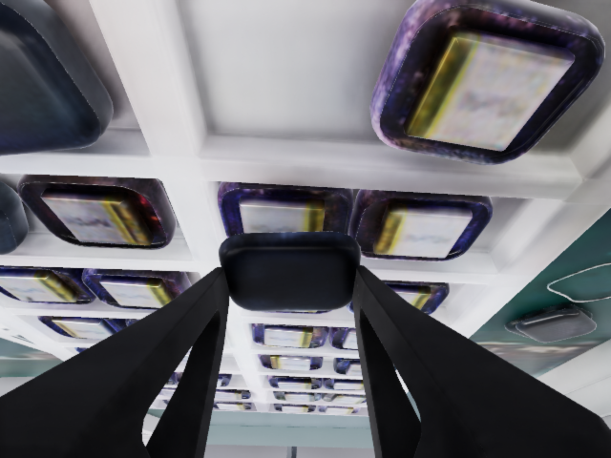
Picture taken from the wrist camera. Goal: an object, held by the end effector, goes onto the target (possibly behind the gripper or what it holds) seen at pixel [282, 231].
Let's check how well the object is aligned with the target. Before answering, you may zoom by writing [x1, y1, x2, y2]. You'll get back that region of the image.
[180, 140, 420, 380]
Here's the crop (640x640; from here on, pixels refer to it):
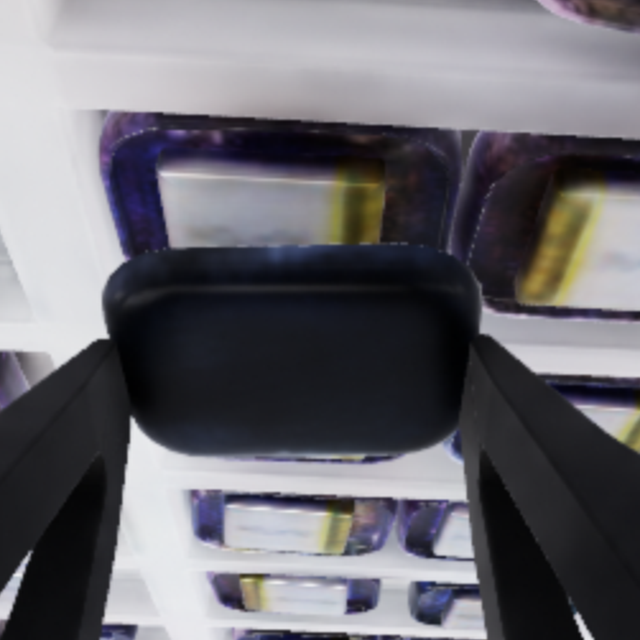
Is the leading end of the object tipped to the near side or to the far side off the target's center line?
far side
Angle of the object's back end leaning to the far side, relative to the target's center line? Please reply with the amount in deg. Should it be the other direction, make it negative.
-11
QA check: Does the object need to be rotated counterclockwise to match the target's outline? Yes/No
No
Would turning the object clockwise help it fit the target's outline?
Yes.
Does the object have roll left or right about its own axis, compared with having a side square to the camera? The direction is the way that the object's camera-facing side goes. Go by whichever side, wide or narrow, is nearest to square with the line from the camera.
left
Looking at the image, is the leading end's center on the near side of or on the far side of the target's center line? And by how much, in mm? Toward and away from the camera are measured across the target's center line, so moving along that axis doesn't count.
far side, 3 mm
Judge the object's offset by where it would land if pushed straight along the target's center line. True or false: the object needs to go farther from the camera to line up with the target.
False
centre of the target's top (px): x=272, y=242
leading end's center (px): x=296, y=355
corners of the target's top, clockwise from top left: x=153, y=172, x=388, y=182, x=373, y=302, x=175, y=294
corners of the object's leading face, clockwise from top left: x=85, y=248, x=489, y=239, x=466, y=442, x=141, y=448
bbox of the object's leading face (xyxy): [85, 239, 489, 448]
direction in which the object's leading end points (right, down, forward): [0.00, -0.66, 0.75]
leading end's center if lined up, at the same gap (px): x=264, y=341
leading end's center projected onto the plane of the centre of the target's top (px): x=302, y=257
